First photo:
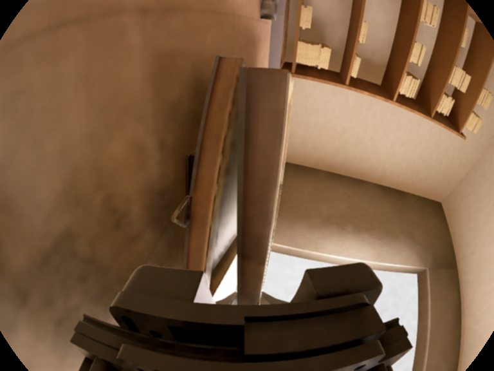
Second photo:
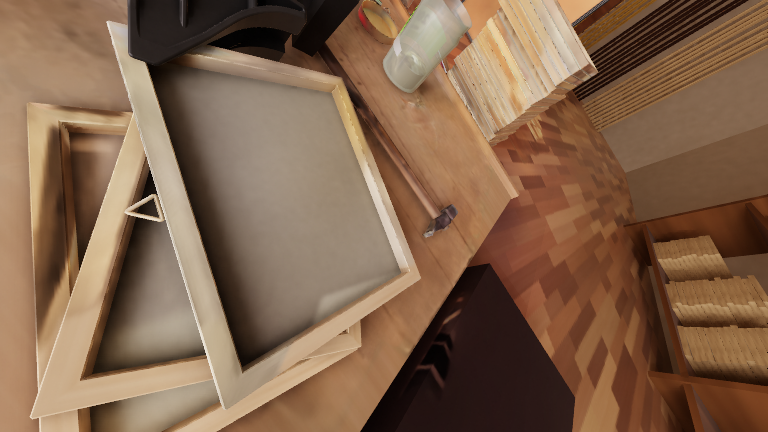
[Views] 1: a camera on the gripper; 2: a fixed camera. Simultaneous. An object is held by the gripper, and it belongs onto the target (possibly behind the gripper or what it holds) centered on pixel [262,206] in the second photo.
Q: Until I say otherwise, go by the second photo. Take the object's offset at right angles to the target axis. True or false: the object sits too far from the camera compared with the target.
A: True
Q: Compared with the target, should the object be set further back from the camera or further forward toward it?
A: Further forward
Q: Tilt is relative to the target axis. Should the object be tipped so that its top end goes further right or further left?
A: left
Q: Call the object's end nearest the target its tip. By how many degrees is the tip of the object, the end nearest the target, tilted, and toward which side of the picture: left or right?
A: 4° to the left
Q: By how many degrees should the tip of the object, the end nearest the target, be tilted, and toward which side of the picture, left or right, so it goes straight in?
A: 4° to the right
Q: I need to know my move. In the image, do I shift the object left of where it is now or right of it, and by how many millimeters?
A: Left of it, 12 mm
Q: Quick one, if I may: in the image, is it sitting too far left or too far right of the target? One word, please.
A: right
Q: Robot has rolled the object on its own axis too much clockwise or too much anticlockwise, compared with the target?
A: anticlockwise
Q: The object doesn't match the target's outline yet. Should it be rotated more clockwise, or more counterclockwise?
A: It should be rotated more clockwise.
